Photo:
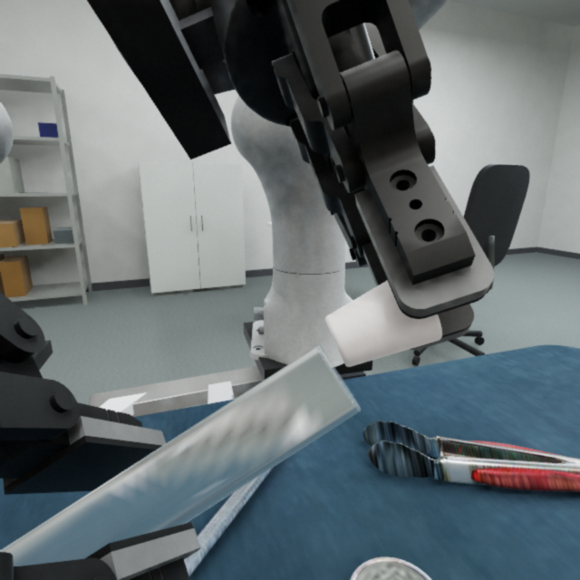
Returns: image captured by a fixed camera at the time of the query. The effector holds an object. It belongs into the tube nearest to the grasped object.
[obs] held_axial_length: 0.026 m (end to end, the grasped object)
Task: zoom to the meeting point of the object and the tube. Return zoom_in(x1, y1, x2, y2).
zoom_in(230, 250, 420, 440)
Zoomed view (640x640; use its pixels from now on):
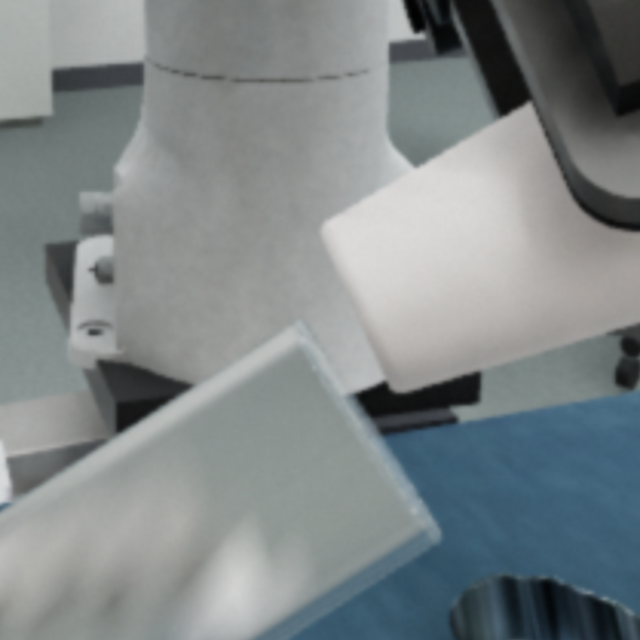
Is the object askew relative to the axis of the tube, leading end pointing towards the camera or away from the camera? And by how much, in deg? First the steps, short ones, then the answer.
If it were straight, the object would be seen about 91° from end-on
It's seen about 89° from end-on
Its rear end leans 91 - 89 = 2° towards the camera, so its leading end points away from the camera
Answer: 2° away
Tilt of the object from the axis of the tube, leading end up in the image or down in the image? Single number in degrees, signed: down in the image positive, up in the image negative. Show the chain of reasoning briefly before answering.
Leading end at [355, 310]
10 mm back along its center line: [467, 261]
If it were straight, that would be at [457, 244]
The difference has a component of 19.5 px down in the image
At about 12.43 px/mm, that's 19.5 / 12.43 = 1.6 mm
Its rear end leans asin(1.6 / 10) = 9° that way, so its leading end points up in the image
Answer: -9
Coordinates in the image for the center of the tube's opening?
[371, 425]
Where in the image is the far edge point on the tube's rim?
[370, 420]
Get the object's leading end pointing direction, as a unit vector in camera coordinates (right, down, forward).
[-0.91, 0.41, 0.06]
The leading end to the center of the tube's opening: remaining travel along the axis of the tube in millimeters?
4.0 mm
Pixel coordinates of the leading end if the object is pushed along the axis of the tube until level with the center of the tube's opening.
[313, 337]
